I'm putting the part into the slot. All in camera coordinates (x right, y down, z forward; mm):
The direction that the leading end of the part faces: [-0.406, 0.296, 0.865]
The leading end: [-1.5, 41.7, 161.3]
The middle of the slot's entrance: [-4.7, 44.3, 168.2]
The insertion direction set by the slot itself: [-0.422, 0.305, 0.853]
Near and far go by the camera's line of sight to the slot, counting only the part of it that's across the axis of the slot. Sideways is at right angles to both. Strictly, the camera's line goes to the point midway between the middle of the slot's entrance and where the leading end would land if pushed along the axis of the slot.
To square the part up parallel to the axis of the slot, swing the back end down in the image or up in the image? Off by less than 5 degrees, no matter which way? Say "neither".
neither
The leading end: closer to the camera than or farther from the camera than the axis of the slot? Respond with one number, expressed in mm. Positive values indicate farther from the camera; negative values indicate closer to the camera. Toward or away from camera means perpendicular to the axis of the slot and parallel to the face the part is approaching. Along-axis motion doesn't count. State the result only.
0
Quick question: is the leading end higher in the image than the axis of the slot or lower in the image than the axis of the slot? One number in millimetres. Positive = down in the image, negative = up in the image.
0
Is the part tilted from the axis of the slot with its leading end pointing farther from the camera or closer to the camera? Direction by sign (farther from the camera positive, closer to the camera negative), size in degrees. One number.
+1
